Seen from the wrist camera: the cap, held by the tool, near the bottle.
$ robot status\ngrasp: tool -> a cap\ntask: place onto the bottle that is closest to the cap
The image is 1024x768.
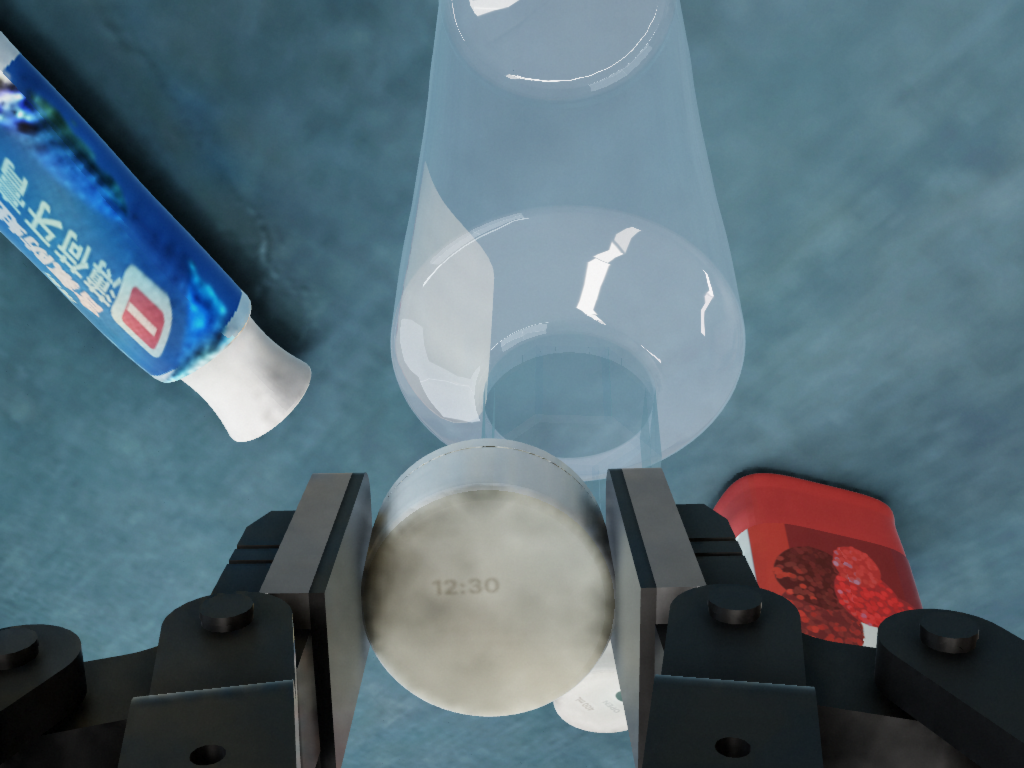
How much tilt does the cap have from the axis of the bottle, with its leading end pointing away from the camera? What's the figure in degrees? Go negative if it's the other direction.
23.3

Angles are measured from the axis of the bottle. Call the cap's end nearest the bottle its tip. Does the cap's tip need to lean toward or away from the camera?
It needs to lean toward the camera.

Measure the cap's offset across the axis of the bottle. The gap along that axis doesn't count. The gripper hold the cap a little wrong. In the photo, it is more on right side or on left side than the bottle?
Left side

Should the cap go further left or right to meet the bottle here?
right

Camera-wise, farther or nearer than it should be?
Farther

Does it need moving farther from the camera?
No.
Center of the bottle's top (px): [569, 481]
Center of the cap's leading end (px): [490, 547]
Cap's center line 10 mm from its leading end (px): [488, 580]
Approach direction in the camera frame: [0.03, -0.65, 0.76]
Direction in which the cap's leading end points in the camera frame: [0.00, -0.30, 0.95]
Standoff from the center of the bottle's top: 9.3 mm
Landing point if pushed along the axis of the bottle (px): [492, 497]
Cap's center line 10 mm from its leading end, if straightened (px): [487, 605]
